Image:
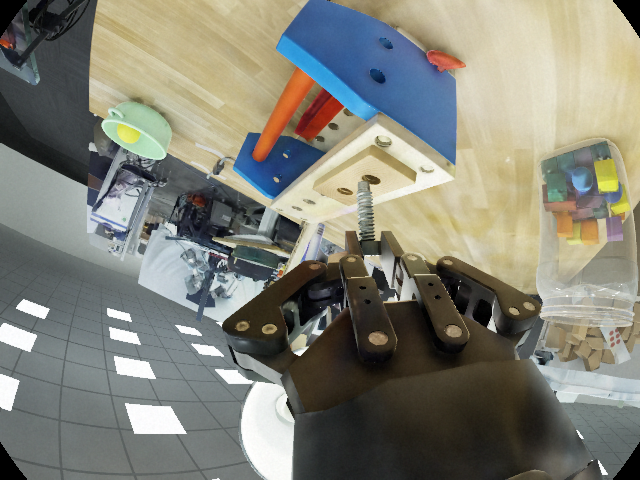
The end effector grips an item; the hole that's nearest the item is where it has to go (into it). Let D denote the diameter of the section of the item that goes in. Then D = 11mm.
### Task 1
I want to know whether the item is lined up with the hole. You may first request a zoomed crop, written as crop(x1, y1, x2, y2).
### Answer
crop(300, 160, 400, 260)
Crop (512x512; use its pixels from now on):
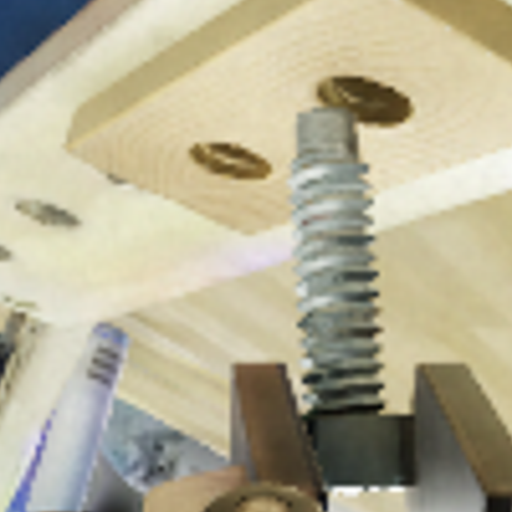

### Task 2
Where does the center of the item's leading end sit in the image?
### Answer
(324, 114)

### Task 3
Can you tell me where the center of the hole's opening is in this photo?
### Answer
(364, 102)

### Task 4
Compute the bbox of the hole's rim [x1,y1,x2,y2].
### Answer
[317, 76, 413, 126]

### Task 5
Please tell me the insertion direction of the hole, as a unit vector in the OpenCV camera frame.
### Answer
[0.27, -0.94, 0.20]

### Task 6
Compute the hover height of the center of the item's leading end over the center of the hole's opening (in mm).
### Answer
3.8

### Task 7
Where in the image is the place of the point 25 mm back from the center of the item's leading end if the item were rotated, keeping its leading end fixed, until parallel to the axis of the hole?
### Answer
(282, 282)

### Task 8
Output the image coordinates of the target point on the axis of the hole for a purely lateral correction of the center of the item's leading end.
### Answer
(359, 126)

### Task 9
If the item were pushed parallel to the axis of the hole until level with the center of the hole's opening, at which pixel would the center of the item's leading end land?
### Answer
(330, 90)

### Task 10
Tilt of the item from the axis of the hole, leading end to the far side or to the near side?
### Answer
near side

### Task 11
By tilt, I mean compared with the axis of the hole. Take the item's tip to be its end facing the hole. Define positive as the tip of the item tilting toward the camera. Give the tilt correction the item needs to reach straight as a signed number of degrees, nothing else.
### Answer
-8

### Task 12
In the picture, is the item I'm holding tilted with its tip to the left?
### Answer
Yes

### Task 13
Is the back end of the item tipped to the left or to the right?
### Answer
right
